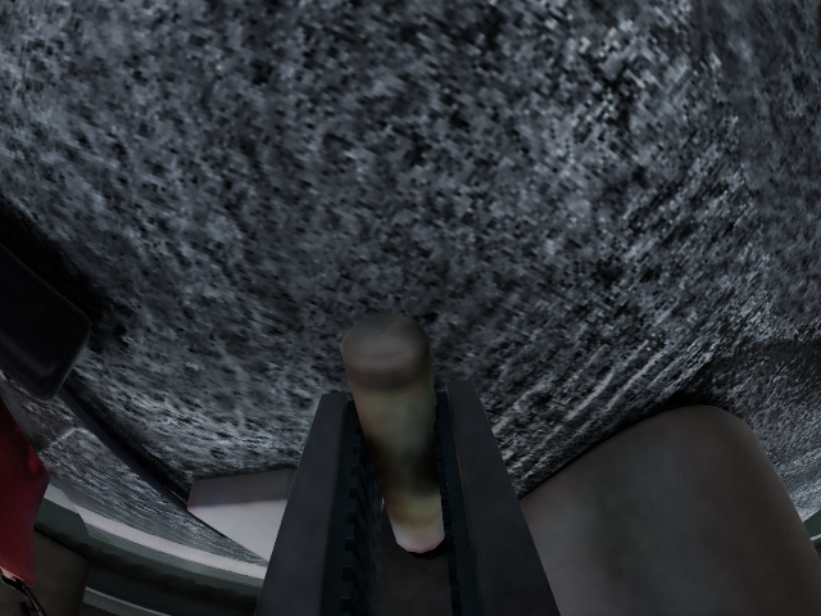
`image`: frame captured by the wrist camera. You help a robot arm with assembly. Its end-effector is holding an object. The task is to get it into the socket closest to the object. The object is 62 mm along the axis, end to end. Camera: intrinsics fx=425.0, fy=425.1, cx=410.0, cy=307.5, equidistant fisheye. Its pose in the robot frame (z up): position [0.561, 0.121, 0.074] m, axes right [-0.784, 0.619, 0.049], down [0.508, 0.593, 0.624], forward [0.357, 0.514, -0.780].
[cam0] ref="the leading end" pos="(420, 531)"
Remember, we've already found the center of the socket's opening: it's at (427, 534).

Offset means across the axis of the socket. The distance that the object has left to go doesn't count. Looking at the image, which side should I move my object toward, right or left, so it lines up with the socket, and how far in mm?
Right, 2 mm
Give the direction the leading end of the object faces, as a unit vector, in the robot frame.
[0.54, 0.84, 0.08]
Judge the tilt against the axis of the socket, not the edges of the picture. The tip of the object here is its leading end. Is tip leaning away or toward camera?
toward
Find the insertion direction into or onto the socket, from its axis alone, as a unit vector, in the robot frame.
[0.54, 0.84, 0.00]
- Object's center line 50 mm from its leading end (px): (393, 393)
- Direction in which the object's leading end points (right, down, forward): [0.10, 0.82, 0.56]
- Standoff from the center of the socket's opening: 4 mm
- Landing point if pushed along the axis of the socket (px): (421, 537)
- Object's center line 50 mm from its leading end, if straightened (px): (395, 413)
